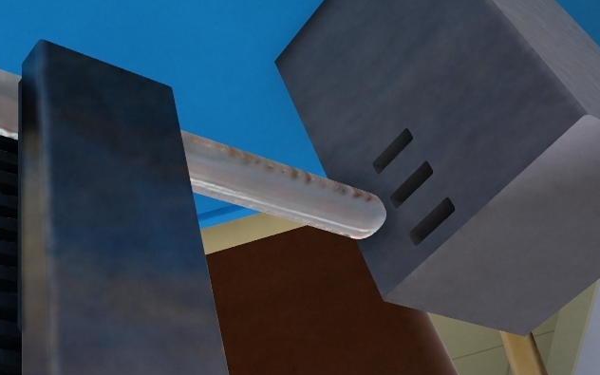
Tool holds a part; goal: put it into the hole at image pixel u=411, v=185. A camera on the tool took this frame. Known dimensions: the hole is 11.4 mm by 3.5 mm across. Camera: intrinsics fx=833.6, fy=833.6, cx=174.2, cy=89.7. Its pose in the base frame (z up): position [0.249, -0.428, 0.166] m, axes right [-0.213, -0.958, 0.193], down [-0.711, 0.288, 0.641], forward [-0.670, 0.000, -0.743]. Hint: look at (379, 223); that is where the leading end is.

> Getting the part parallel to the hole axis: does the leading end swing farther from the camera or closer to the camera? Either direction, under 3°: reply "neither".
neither
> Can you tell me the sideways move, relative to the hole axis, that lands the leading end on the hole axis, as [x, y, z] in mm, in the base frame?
[6.1, -6.1, -3.8]
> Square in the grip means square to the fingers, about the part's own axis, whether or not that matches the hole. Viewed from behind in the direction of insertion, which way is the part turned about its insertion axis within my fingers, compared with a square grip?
Anticlockwise
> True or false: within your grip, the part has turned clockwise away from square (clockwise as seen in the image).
False
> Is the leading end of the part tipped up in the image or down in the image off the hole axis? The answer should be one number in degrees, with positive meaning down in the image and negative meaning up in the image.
0
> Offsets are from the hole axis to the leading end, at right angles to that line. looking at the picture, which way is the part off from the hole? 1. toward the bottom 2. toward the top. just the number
1
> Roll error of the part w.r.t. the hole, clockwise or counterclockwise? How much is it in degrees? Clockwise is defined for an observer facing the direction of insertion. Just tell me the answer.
12° counterclockwise
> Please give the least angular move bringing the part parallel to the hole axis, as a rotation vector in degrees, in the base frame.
[0, 0, 0]
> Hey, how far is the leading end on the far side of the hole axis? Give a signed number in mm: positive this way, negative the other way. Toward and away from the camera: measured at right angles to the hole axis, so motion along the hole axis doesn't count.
2.0
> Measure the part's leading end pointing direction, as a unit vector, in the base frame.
[-0.71, -0.70, -0.01]
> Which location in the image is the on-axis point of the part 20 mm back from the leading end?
(305, 199)
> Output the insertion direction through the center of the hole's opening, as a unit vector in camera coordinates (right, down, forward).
[0.83, 0.30, 0.47]
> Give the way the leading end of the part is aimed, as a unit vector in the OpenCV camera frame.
[0.82, 0.30, 0.48]
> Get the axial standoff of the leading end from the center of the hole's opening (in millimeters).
3.0
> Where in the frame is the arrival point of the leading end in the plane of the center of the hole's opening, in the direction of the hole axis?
(390, 226)
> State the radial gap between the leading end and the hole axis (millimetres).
9.4
